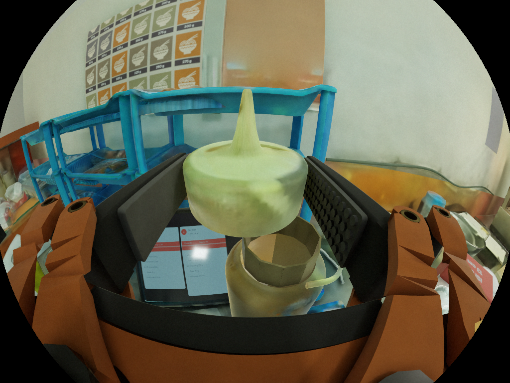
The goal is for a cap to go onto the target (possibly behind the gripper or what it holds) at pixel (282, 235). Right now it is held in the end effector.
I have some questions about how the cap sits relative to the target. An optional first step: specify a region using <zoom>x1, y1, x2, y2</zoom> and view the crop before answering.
<zoom>150, 40, 460, 350</zoom>
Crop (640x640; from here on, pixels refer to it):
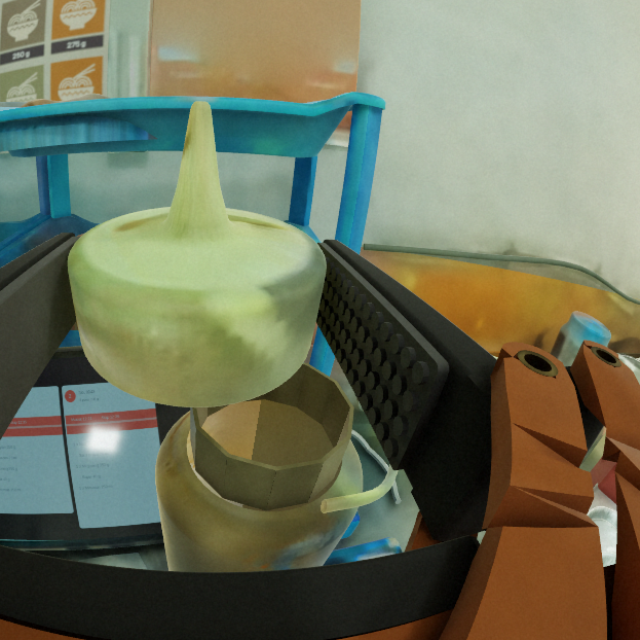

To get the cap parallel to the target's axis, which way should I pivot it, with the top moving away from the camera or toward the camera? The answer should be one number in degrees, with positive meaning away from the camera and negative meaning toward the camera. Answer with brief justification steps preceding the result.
Lower end at [196, 325]
50 mm back along its center line: [199, 141]
If it were straight, that would be at [200, 140]
The difference has a component of 1.9 px toward the camera
At about 0.68 px/mm, that's 1.9 / 0.68 = 2.8 mm
Its top leans asin(2.8 / 50) = 3° that way, so its lower end points away from the camera
Final answer: 3

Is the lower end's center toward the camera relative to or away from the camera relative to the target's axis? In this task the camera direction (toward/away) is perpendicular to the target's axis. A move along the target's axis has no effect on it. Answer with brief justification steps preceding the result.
Lower end at [196, 325], target at [274, 403]
Gap along the axis ≈ 32.9 mm
Pushed straight on, it lands at [195, 409]
Its miss has a component of 14.1 px toward the camera
Scale that way ≈ 2.01 px/mm
Offset = 14.1 / 2.01 = 7.0 mm
Final answer: toward
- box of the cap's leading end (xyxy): [81, 274, 310, 409]
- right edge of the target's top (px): [353, 408]
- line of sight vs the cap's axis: 56°
